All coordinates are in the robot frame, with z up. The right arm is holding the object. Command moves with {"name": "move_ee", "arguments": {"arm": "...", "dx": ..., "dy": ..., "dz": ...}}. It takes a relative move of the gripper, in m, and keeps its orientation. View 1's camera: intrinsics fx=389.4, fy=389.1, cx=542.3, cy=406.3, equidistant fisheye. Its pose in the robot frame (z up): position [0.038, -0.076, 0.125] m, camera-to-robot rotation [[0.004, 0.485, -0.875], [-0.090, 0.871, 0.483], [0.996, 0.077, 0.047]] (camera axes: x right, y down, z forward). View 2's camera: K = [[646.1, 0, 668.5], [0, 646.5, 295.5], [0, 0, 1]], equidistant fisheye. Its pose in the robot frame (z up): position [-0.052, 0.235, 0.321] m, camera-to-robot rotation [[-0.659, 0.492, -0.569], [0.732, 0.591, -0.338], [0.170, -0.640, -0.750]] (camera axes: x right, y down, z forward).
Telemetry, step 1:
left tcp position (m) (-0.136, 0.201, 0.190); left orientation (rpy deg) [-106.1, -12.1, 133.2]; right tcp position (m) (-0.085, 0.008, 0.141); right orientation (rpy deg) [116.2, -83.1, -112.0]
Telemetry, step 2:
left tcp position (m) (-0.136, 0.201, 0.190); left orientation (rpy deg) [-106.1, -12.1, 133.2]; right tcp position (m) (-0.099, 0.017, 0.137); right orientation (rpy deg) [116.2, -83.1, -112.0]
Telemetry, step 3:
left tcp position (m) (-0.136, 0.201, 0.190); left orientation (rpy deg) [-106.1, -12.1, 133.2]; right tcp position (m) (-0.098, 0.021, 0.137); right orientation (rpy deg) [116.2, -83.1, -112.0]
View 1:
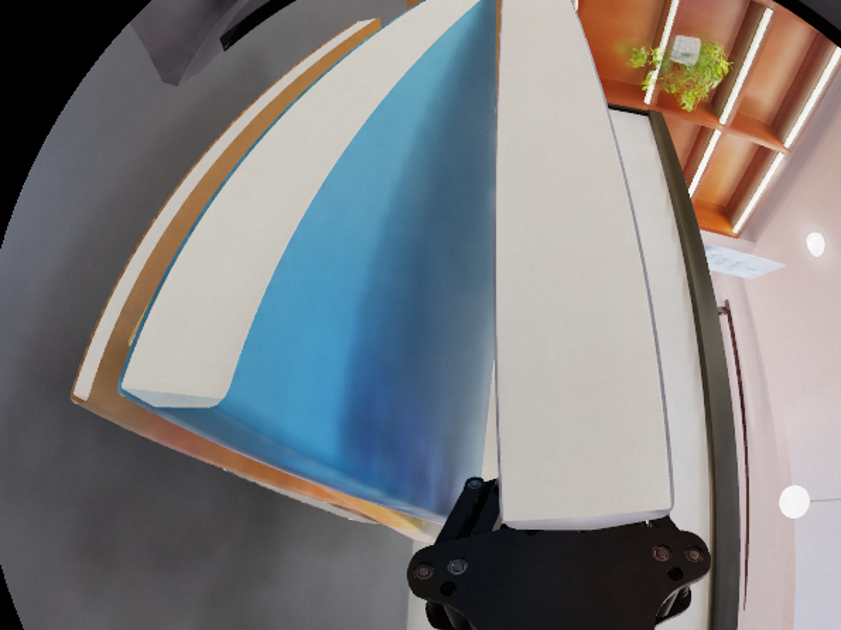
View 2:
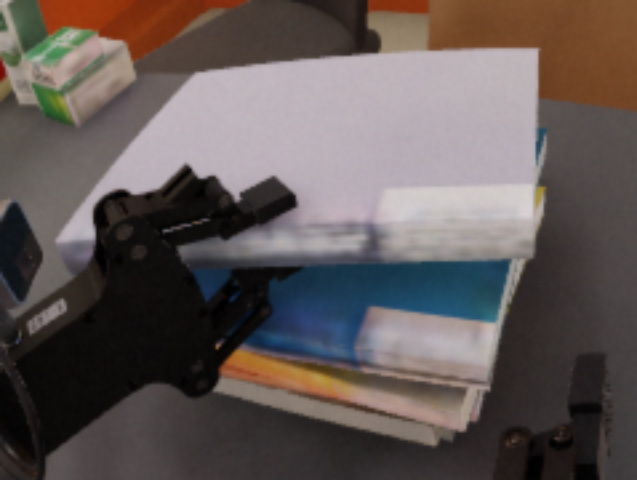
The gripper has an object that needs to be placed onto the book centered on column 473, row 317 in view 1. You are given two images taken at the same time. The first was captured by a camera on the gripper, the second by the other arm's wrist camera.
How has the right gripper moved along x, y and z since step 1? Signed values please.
(-0.013, 0.013, -0.004)
